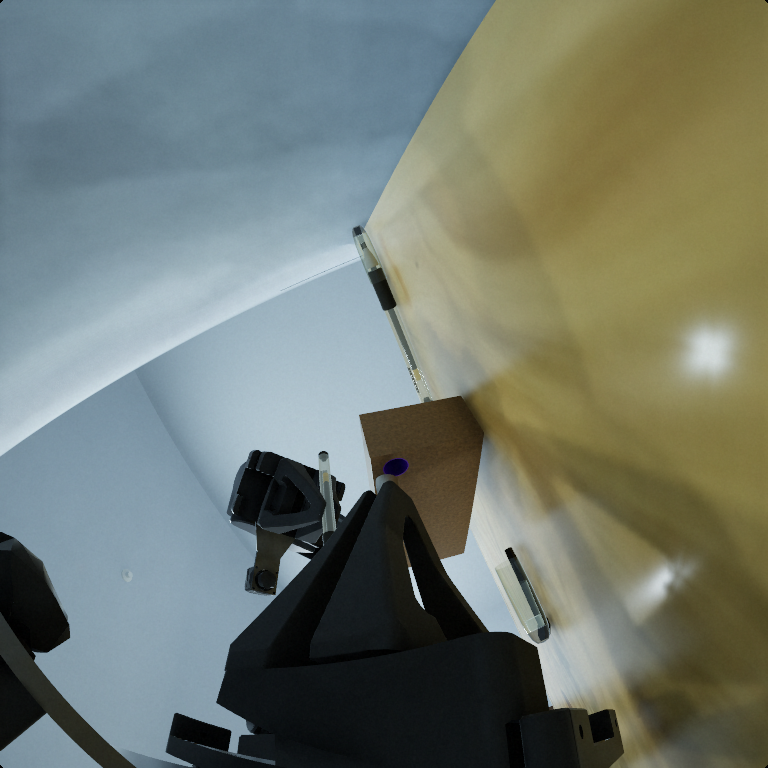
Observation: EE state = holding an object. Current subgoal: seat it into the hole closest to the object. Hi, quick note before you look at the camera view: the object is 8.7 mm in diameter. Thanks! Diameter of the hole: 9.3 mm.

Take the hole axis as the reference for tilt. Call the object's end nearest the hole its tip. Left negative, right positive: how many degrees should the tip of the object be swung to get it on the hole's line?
-11°

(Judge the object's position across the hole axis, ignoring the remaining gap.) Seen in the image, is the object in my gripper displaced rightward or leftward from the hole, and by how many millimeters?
Leftward, 4.8 mm

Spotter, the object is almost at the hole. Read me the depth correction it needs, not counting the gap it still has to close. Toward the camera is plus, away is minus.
+4.0 mm

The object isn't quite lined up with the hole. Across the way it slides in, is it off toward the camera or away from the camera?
away

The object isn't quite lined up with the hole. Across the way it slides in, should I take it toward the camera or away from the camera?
toward
